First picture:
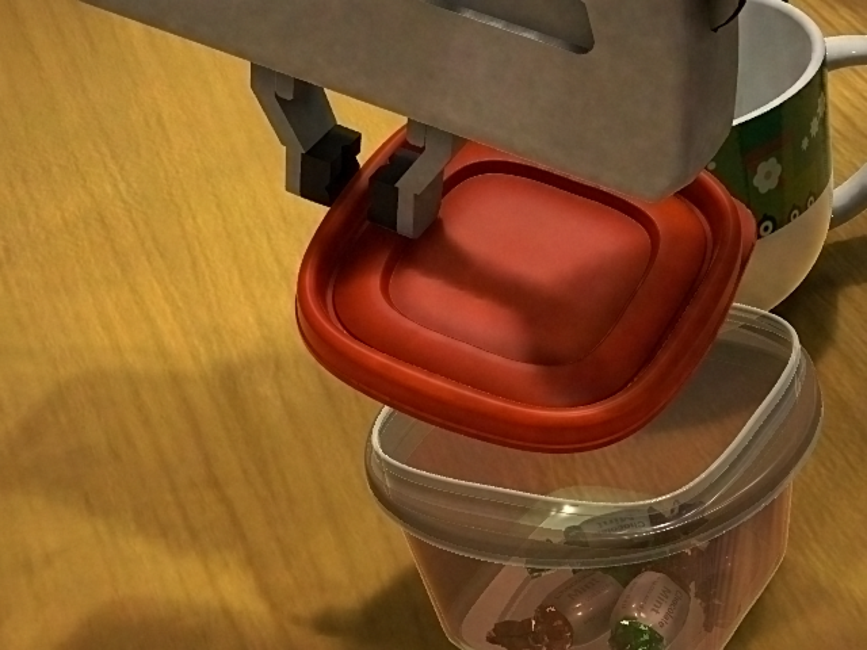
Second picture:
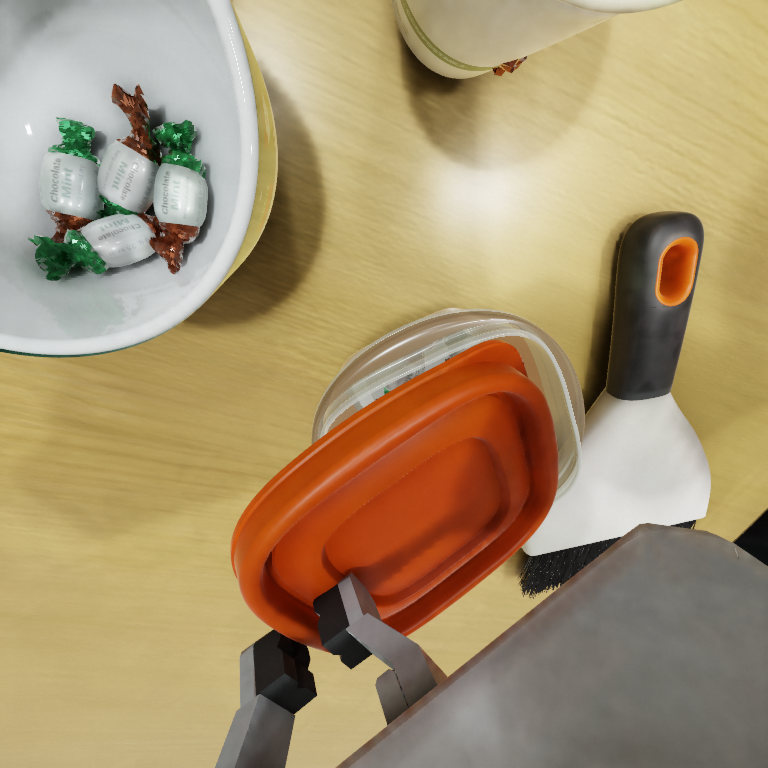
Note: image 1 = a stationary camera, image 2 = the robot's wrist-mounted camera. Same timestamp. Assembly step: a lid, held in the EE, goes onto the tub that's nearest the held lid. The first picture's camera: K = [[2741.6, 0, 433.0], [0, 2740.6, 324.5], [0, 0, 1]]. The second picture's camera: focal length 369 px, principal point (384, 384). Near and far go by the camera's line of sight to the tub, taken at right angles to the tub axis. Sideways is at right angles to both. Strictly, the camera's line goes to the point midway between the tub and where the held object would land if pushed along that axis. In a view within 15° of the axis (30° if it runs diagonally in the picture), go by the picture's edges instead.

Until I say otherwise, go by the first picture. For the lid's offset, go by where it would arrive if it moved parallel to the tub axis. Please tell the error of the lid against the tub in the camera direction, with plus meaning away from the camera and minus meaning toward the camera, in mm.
+21.5 mm
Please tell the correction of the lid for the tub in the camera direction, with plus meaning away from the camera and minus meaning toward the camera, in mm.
-21.5 mm
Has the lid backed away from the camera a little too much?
Yes
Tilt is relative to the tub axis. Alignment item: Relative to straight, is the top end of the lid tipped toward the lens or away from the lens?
The top end is tipped 18° toward the lens.
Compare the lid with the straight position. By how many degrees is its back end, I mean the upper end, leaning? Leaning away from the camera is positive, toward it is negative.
-18°
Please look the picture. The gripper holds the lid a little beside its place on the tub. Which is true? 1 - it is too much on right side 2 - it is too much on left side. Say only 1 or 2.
2
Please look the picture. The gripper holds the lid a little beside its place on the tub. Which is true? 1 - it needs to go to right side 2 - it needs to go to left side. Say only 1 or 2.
1
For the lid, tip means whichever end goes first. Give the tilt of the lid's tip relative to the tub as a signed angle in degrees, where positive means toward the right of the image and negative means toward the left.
-6°
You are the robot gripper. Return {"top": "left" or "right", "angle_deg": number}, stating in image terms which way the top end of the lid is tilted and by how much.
{"top": "right", "angle_deg": 6}
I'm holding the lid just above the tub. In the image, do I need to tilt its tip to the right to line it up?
Yes
